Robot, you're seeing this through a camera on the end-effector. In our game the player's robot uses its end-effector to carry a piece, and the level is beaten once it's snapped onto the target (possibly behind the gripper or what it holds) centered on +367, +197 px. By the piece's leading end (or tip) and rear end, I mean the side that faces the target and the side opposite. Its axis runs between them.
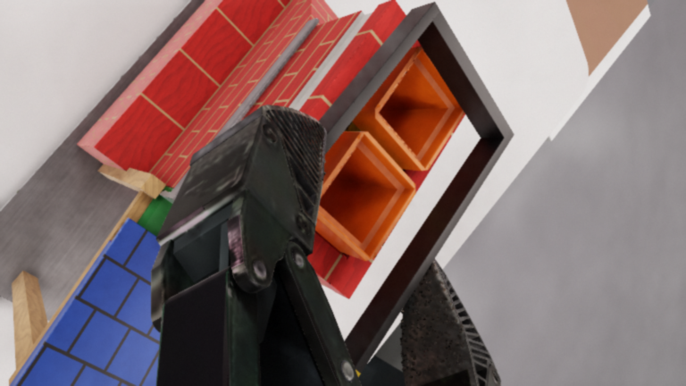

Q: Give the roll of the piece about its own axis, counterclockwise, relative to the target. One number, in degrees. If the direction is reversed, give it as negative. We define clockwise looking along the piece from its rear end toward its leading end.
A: -4.1
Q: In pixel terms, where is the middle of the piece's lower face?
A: x=360, y=203
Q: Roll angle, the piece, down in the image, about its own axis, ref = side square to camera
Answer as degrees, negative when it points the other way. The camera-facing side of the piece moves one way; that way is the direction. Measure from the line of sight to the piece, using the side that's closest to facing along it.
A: -32.8
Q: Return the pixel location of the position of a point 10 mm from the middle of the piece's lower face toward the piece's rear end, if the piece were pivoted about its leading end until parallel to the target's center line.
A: x=375, y=206
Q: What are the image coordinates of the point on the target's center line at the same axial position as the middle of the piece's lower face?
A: x=370, y=198
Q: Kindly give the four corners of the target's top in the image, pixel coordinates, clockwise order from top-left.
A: x=363, y=125, x=420, y=187, x=371, y=266, x=305, y=208
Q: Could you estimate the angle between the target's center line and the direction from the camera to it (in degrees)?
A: 37.7
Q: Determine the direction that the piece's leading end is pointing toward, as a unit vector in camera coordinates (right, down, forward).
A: [-0.57, -0.08, 0.82]
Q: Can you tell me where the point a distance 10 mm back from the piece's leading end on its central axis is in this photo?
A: x=375, y=206
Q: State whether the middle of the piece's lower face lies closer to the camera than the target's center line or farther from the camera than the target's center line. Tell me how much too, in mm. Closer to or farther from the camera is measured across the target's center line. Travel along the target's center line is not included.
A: 4.6 mm closer
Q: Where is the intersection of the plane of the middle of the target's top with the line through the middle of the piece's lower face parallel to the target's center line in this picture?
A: x=357, y=203
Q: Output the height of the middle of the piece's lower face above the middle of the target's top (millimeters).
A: 2.3
